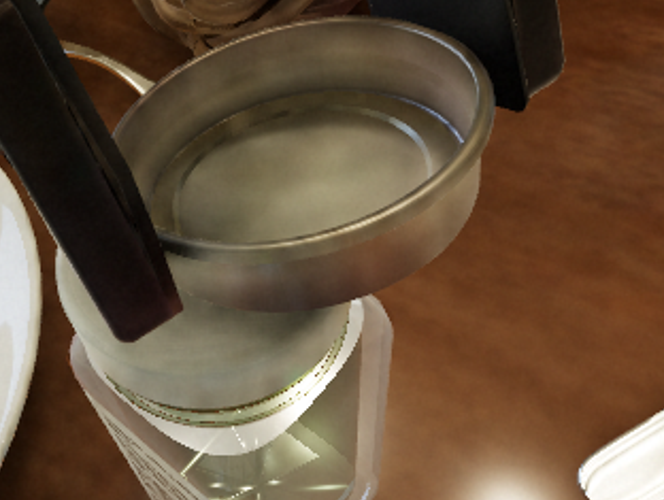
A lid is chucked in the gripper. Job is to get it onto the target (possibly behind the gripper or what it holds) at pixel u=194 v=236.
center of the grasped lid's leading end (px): (295, 190)
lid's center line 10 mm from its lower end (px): (280, 126)
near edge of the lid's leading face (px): (324, 310)
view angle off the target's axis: 38°
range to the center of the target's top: 10.0 cm
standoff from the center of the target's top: 0.58 cm
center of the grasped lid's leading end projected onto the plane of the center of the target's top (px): (298, 218)
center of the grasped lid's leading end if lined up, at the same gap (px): (187, 210)
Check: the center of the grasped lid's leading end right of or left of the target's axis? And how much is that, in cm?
1.37 cm right
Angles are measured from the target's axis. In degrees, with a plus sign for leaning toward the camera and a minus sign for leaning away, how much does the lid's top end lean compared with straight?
-10°
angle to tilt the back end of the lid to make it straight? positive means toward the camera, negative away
+10°
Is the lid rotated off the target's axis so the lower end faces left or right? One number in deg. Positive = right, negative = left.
+5
